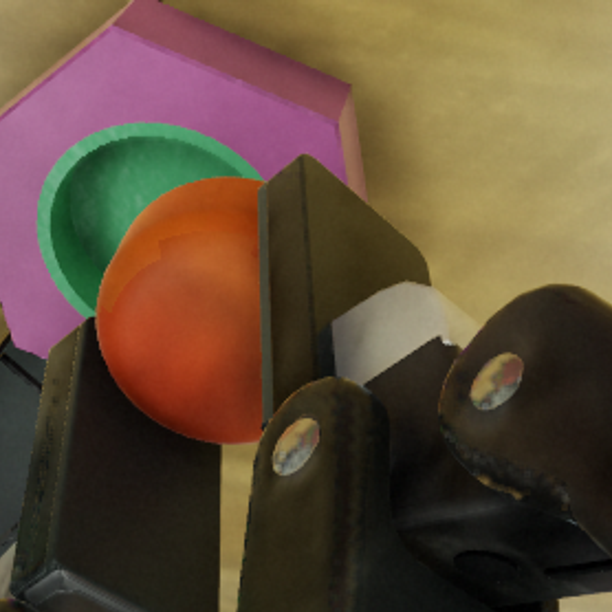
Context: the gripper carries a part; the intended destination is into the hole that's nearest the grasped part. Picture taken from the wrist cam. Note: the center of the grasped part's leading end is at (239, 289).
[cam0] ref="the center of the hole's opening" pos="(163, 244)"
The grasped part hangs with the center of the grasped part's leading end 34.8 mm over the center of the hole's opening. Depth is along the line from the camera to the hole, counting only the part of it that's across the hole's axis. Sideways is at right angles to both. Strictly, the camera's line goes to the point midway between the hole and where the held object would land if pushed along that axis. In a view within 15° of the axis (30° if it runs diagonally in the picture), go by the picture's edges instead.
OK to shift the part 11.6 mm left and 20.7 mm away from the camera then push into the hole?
No. Swing the part's rear end 2° away from the camera, pivoting on its leading end. Then make that move, and slide it straight in.

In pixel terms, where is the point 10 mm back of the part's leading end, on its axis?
(225, 331)

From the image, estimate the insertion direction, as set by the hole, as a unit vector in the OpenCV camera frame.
[0.13, -0.52, 0.85]

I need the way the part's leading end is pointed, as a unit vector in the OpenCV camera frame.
[0.09, -0.50, 0.86]

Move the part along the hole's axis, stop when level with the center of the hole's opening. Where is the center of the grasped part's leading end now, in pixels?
(287, 168)

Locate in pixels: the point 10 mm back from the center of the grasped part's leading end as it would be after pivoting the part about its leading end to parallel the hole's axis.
(221, 333)
